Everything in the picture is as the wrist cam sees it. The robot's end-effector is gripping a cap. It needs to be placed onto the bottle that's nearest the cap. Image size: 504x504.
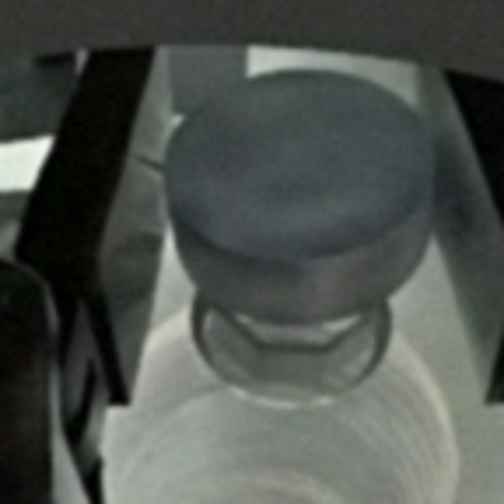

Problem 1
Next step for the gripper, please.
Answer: Swing the cap's upper end 6° right, pivoting on its leading end. Shift the cap 5.3 mm away from the camera. Then slide it straight on.
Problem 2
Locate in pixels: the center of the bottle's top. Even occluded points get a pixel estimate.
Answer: [295, 284]
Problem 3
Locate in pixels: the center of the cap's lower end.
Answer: [302, 223]
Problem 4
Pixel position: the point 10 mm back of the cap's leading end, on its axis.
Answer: [298, 160]
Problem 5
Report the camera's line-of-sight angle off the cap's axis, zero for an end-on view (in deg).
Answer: 40°
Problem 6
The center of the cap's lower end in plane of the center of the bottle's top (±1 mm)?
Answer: no
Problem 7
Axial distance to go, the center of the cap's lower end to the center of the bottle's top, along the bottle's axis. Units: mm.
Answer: 19.6 mm
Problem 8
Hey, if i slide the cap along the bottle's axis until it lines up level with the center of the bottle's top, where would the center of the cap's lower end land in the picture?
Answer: [290, 318]
